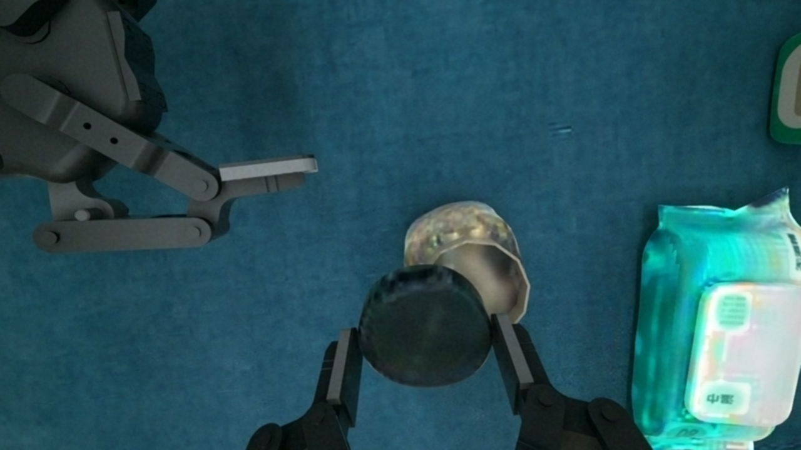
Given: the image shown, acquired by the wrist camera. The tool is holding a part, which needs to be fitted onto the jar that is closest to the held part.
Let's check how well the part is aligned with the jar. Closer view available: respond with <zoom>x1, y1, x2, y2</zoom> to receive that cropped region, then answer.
<zoom>250, 50, 650, 450</zoom>
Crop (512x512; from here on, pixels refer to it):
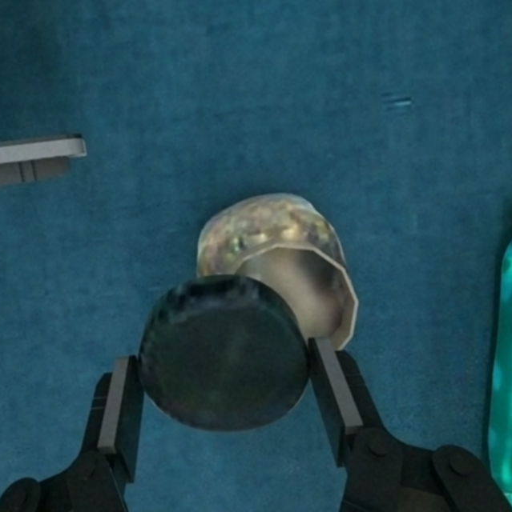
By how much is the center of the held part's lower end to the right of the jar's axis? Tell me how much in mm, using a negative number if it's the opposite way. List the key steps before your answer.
Leading end at [222, 345], jar at [286, 312]
Gap along the axis ≈ 15.5 mm
Pushed straight on, it lands at [221, 329]
Its miss has a component of 66.8 px to the left
Scale that way ≈ 2.29 px/mm
Offset = 66.8 / 2.29 = 29.2 mm
So: -29.2
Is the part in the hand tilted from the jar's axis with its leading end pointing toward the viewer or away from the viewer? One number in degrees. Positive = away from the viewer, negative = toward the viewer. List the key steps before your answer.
Leading end at [222, 345]
10 mm back along its center line: [224, 363]
If it were straight, that would be at [223, 357]
The difference has a component of 6.6 px away from the viewer
At about 2.47 px/mm, that's 6.6 / 2.47 = 2.7 mm
Its rear end leans asin(2.7 / 10) = 16° that way, so its leading end points toward the viewer
So: -16
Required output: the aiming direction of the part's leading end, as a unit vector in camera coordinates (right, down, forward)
[0.01, -0.42, 0.91]
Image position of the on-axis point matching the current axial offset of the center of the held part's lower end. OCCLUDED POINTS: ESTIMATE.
[293, 326]
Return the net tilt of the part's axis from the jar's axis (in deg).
16 degrees
